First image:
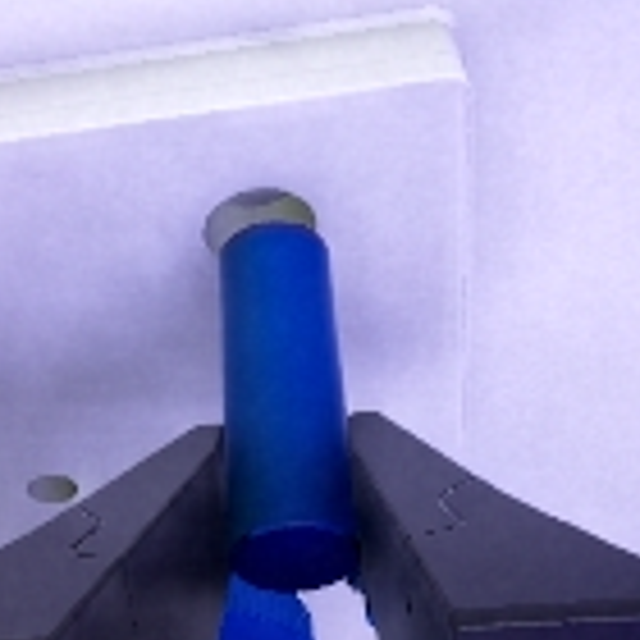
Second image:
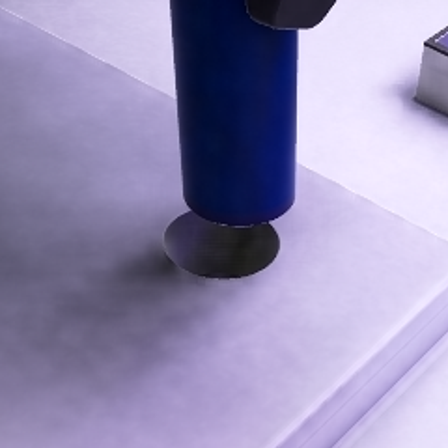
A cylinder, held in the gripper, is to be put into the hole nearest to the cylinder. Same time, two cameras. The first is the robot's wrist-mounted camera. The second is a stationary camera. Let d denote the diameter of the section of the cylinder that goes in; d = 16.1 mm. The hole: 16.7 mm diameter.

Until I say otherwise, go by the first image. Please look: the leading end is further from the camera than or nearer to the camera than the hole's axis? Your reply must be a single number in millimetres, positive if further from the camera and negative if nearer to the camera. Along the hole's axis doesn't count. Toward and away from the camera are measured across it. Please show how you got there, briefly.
The first image: leading end at (273, 258), hole at (260, 231)
The second image: leading end at (239, 195), hole at (222, 240)
Let g be the gap along the axis, d the offset away from the first image's camera, and s the offset to the right in the first image
s ≈ 1.4 mm
In the first image it looks 4.1 mm out along the axis: 0.71 g + 0.7 d = 4.1
In the second image it looks 6.6 mm out along the axis: 0.77 g - 0.49 d - 0.41 s = 6.6
Solving: g = 7.9 mm, d = -2.2 mm
Answer: -2.2
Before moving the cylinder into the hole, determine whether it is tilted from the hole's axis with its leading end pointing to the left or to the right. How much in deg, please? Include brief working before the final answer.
Leading end at (273, 258)
30 mm back along its center line: (285, 427)
If it were straight, that would be at (298, 426)
The difference has a component of 13.2 px to the left
At about 7.79 px/mm, that's 13.2 / 7.79 = 1.7 mm
Its back end leans asin(1.7 / 30) = 3° that way, so its leading end points to the right
Answer: 3° right
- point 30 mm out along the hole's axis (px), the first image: (282, 389)
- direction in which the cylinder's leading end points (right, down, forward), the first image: [-0.04, -0.74, 0.67]
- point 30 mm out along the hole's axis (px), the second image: (224, 61)
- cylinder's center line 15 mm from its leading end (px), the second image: (237, 104)
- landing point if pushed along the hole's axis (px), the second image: (238, 238)
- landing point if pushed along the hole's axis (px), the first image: (268, 219)
